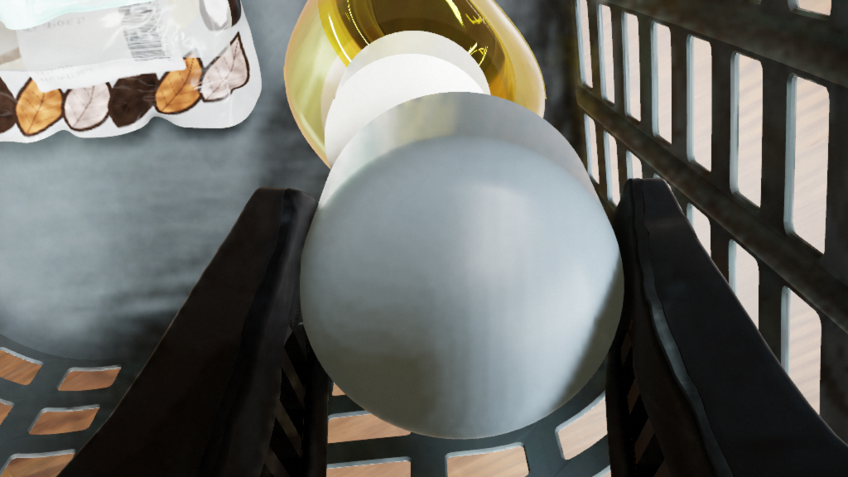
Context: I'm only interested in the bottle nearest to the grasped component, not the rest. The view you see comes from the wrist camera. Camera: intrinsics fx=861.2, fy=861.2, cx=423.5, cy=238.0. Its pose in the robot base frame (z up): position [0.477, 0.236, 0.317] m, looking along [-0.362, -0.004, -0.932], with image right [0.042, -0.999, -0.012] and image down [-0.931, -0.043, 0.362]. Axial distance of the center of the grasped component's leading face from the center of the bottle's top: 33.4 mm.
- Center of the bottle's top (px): [410, 142]
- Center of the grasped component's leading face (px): [457, 228]
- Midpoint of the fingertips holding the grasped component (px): [458, 218]
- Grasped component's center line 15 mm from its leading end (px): [459, 277]
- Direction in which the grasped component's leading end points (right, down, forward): [0.02, -0.36, 0.93]
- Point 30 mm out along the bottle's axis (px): [404, 204]
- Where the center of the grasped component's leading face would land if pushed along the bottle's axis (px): [452, 154]
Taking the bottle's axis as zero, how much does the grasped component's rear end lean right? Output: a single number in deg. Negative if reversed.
-1
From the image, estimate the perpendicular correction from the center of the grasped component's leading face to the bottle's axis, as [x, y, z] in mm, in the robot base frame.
[1.7, 6.8, 0.0]
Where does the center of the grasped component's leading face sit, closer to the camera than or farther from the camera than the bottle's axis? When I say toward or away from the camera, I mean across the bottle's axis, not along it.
Farther
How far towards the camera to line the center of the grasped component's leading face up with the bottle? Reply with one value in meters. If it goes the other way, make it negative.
0.0019
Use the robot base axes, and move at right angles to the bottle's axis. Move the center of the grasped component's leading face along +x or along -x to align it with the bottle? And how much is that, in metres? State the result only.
0.0017 m +x
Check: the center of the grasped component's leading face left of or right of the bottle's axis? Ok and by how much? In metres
0.0067 m right
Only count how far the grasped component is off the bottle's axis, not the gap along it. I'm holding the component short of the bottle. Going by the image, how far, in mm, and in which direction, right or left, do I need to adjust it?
6.7 mm, left
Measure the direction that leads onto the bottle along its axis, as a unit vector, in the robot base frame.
[0.00, 0.00, -1.00]
